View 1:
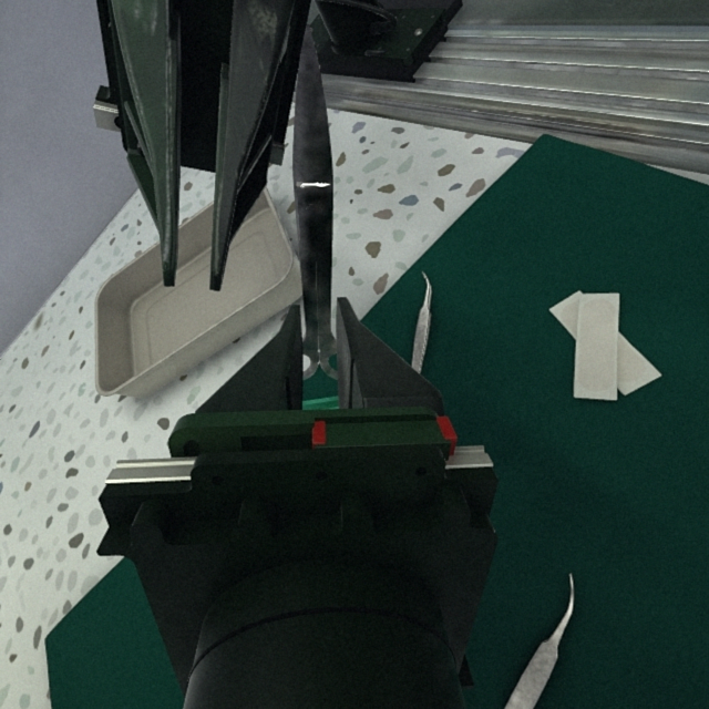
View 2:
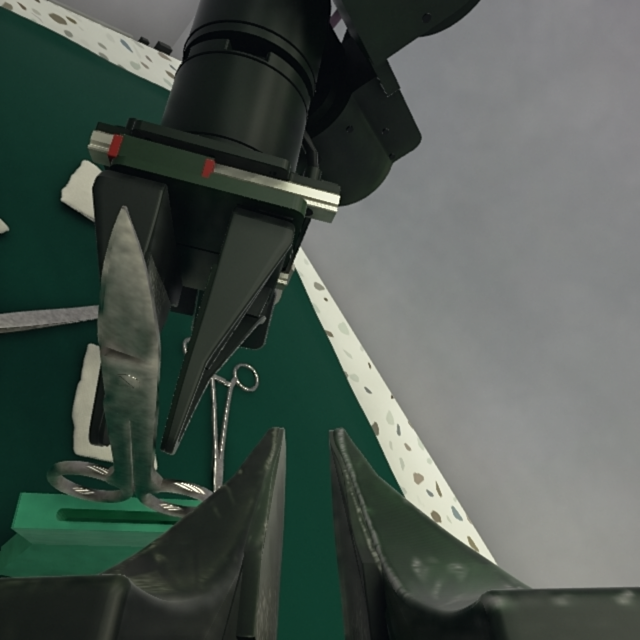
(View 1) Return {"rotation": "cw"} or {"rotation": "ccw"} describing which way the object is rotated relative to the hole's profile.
{"rotation": "cw"}

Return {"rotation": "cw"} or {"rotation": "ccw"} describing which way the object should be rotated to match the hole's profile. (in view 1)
{"rotation": "ccw"}

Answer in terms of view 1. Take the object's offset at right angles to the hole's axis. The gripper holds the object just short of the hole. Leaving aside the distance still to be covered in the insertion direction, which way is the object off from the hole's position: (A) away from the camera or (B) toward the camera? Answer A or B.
B

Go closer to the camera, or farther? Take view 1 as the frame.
Farther.

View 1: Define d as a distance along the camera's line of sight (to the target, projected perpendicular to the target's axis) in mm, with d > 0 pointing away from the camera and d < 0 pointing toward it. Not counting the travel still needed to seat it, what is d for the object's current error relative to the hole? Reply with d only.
-1

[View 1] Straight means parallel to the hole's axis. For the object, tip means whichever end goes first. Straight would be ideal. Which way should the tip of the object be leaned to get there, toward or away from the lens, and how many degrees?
Toward the lens, 6°
